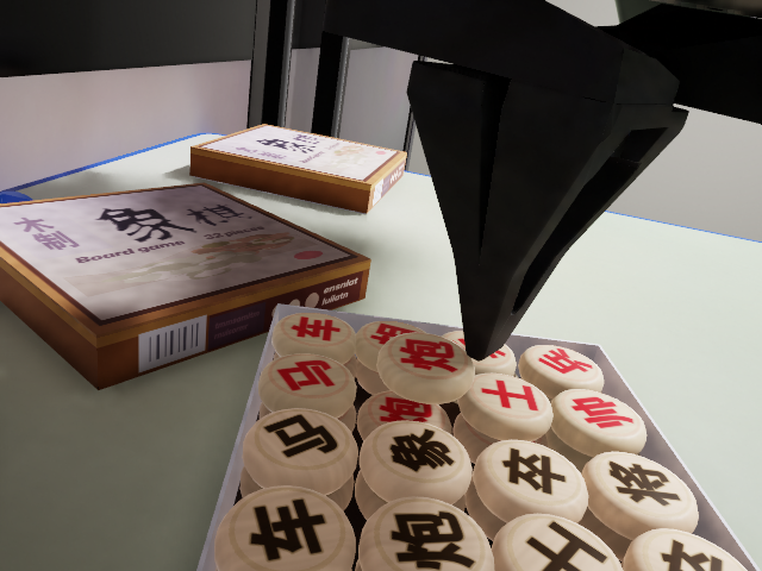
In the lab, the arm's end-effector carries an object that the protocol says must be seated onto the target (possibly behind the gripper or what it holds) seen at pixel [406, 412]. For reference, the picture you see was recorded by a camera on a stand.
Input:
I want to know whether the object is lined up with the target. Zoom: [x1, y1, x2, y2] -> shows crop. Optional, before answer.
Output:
[320, 310, 530, 520]
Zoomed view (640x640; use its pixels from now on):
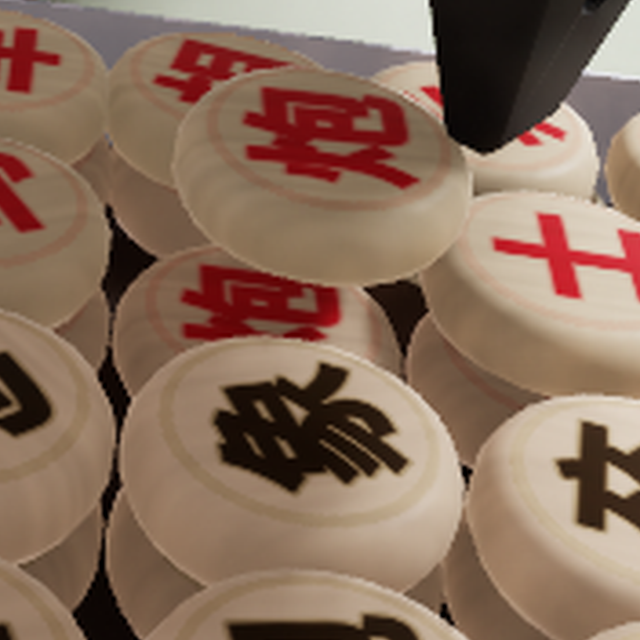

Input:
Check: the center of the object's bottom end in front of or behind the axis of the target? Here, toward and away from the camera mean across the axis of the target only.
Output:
behind

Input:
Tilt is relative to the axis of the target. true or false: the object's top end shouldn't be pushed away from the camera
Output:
false

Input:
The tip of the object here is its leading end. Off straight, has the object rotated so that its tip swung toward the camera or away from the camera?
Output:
Away from the camera

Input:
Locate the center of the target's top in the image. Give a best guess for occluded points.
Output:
(263, 313)

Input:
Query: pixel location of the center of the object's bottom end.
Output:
(314, 208)

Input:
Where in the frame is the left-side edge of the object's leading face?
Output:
(178, 179)

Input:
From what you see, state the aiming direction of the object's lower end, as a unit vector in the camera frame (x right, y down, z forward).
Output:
[-0.12, 0.88, 0.46]

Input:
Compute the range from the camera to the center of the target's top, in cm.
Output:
17.6 cm

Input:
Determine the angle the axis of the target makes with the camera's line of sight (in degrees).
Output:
56

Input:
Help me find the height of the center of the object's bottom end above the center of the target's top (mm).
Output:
10.2

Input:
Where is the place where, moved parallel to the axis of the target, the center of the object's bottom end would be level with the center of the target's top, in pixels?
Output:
(295, 301)
